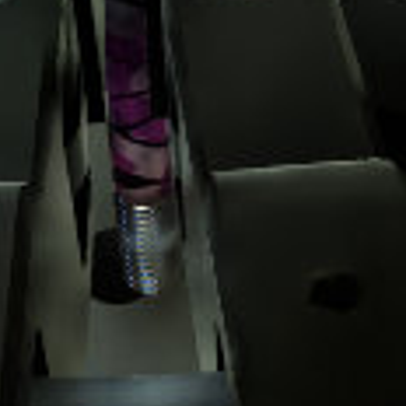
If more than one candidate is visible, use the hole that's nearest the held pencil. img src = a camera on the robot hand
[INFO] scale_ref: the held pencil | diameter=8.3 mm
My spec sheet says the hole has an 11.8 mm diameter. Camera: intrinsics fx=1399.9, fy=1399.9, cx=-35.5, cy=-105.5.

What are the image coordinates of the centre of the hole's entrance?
(117, 265)
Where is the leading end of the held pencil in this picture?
(153, 273)
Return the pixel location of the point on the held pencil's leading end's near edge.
(157, 299)
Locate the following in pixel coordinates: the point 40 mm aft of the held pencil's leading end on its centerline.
(133, 60)
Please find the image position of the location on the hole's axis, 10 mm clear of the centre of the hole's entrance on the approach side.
(111, 223)
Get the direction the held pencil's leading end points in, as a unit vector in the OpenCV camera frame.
[0.14, 0.78, 0.61]
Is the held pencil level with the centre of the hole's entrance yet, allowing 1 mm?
Yes
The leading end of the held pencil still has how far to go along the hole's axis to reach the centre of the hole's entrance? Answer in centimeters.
0.0 cm
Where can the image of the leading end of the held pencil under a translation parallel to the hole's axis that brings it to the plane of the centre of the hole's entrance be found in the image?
(153, 275)
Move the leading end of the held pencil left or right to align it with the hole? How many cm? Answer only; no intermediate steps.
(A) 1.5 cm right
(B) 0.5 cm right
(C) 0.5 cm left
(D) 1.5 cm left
C
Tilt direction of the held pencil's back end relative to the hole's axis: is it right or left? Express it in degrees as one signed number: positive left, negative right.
0
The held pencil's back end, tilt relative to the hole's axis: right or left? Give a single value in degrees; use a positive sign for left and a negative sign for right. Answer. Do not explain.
0
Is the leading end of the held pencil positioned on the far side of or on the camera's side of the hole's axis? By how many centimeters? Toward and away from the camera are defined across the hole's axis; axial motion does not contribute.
Camera's side, 0.2 cm
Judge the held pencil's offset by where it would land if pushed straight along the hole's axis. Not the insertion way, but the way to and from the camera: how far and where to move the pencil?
2 mm farther from the camera
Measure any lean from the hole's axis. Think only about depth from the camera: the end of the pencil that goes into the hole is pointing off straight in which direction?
Toward the camera
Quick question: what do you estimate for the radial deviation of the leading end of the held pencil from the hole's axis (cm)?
0.5 cm
